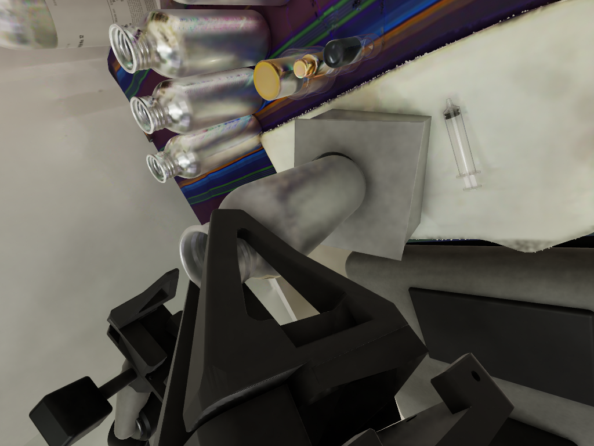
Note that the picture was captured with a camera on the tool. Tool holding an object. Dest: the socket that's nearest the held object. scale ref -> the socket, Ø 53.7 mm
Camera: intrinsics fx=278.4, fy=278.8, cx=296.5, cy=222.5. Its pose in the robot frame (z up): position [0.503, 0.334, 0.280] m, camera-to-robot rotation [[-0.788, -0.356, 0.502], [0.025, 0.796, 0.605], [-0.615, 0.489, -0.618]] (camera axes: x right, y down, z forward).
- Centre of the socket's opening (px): (332, 182)
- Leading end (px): (336, 185)
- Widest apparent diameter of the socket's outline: 60 px
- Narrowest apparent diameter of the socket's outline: 57 px
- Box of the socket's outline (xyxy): [304, 151, 362, 211]
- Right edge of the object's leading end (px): (366, 189)
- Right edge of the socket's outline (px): (362, 185)
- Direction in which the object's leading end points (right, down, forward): [0.48, -0.34, 0.81]

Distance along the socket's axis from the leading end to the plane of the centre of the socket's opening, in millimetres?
Can't tell exactly at this size: about 0 to 24 mm. A closer look would settle it.
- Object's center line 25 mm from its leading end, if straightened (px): (327, 192)
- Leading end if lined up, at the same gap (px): (328, 184)
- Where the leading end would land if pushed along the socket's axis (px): (339, 183)

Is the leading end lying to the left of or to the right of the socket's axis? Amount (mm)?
6.8 mm right

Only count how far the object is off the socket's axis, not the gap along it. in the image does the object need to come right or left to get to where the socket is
left

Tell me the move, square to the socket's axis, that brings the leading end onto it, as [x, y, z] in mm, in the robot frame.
[6.7, 0.1, 1.6]

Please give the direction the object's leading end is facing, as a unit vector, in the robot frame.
[0.15, 0.23, -0.96]

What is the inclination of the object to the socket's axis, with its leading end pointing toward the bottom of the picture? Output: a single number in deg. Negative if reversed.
-2

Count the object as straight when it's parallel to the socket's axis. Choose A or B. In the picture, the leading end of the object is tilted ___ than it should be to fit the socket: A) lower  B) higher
B

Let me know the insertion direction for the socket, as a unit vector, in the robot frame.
[0.22, 0.28, -0.94]
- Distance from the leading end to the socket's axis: 6.8 mm
